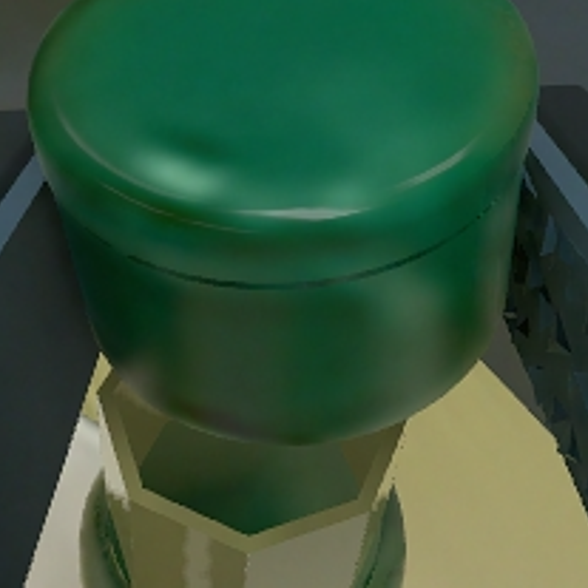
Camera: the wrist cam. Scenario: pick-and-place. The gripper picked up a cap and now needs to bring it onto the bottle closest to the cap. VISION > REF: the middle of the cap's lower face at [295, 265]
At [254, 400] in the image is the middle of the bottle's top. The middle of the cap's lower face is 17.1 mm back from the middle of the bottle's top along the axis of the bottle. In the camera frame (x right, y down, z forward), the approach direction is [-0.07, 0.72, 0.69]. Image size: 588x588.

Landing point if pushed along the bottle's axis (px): [283, 382]

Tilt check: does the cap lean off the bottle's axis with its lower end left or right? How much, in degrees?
7° right

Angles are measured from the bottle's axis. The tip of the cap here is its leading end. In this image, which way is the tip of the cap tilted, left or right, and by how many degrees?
Right, 7 degrees

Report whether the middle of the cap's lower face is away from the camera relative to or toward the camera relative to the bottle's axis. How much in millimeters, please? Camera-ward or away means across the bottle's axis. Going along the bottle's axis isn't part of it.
2.2 mm away

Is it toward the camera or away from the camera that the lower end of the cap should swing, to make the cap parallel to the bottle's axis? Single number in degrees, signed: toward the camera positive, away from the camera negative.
-1

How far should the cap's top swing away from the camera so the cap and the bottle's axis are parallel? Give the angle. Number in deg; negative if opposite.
-1
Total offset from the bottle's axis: 3.3 mm
